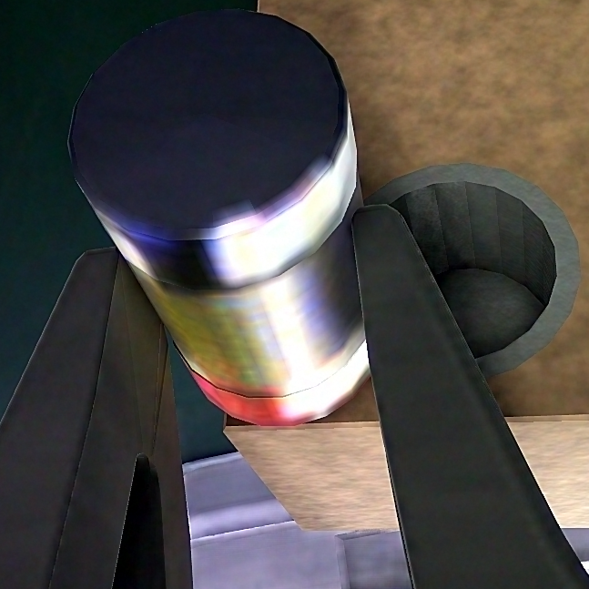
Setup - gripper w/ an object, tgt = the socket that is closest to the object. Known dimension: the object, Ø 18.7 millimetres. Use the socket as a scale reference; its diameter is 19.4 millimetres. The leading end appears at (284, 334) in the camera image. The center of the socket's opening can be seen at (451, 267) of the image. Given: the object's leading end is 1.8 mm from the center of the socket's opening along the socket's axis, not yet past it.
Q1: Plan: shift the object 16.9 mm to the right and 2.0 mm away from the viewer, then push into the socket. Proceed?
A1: No. Swing the object's tail end 3.8° to the left, pivoting on its leading end. Then make that move, and slide it straight in.
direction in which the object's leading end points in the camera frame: [0.15, 0.45, 0.88]
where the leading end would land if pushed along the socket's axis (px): (289, 342)
